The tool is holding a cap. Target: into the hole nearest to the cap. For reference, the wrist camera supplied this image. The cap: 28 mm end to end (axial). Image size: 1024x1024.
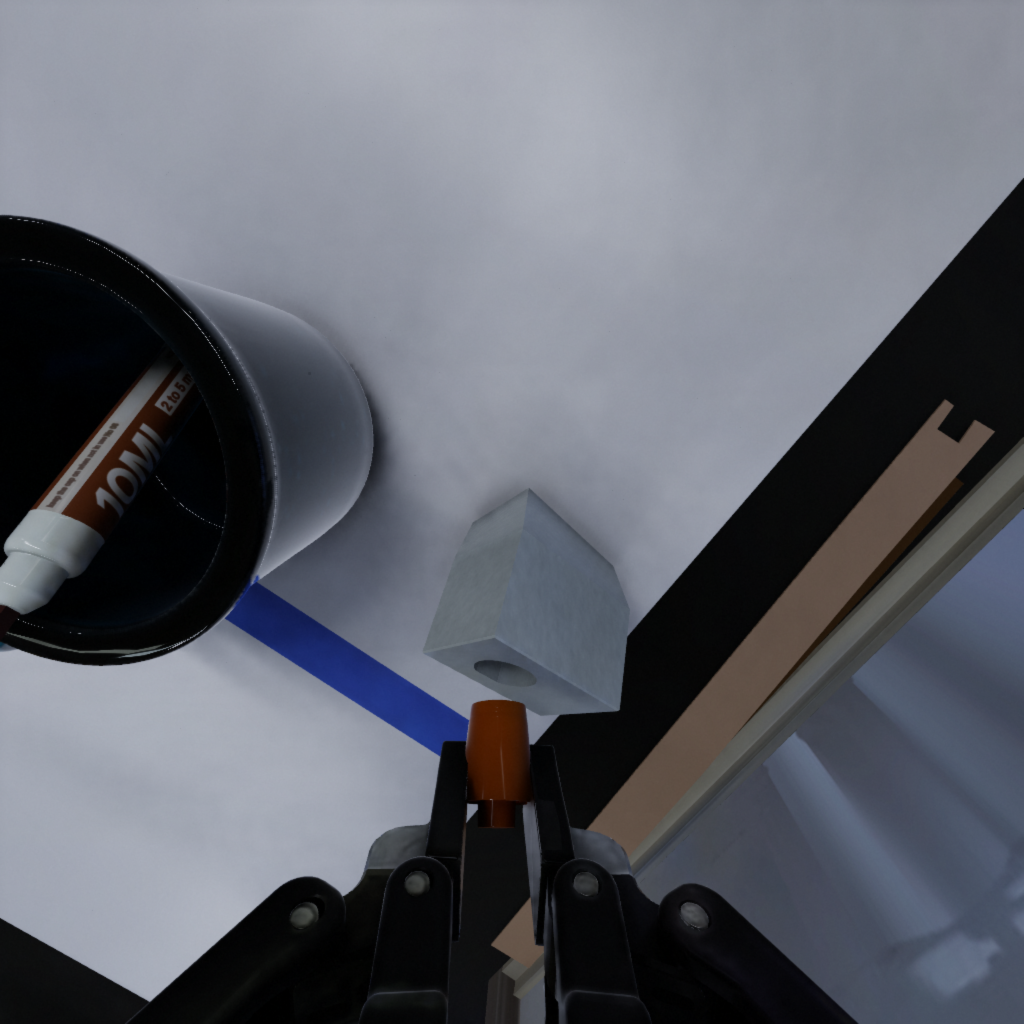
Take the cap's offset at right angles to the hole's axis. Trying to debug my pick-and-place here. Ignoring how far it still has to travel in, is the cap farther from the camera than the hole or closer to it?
Closer
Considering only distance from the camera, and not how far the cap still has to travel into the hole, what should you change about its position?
Move it farther from the camera
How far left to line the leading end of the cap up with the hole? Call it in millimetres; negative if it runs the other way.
0.3
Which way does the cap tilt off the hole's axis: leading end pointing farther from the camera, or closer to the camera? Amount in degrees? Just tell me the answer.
Closer, 3°
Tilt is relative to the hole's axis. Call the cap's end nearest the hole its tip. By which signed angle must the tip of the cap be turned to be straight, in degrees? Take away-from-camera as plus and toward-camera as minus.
+3°
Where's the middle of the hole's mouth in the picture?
(505, 673)
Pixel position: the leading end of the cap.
(498, 705)
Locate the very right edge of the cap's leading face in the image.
(526, 706)
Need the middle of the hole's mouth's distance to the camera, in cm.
15.7 cm
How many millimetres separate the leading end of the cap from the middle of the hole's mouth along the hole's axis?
10.0 mm
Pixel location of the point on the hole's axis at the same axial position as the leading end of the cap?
(496, 708)
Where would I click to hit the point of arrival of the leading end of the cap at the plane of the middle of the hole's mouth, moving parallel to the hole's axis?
(506, 670)
